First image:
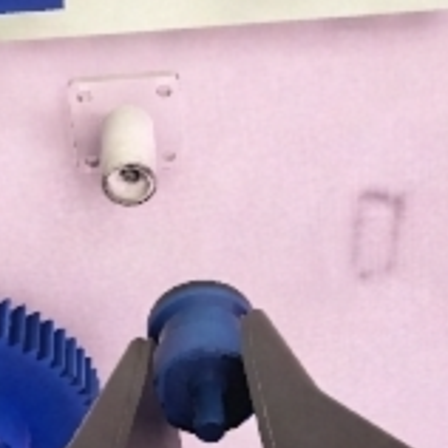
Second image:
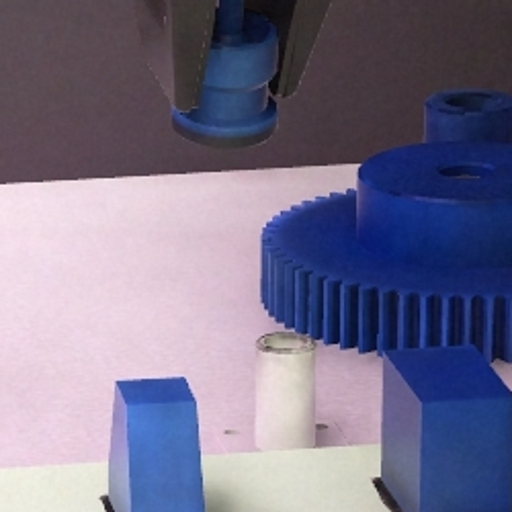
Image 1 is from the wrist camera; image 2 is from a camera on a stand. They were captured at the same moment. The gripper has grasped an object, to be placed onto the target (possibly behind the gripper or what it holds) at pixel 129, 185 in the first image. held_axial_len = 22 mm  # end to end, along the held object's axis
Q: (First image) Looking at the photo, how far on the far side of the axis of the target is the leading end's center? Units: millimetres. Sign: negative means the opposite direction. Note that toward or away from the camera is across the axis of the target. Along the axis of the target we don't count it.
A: -1
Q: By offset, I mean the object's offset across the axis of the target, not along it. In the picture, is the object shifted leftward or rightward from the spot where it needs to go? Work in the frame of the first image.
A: It's shifted rightward.
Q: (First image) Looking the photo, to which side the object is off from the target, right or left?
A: Right
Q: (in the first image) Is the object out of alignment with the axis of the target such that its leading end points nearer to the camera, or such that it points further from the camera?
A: further
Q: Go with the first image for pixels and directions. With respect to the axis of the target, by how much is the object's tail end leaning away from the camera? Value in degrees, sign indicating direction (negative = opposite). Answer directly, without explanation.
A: -11.3
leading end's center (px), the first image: (201, 324)
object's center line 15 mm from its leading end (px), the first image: (207, 395)
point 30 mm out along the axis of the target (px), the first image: (134, 326)
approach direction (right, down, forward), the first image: [-0.05, -0.73, 0.68]
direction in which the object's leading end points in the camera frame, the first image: [-0.02, -0.58, 0.81]
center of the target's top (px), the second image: (285, 341)
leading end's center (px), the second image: (224, 126)
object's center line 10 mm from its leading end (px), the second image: (228, 59)
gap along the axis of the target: 31 mm
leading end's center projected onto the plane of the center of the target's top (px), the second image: (223, 346)
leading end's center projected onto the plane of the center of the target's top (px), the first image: (187, 178)
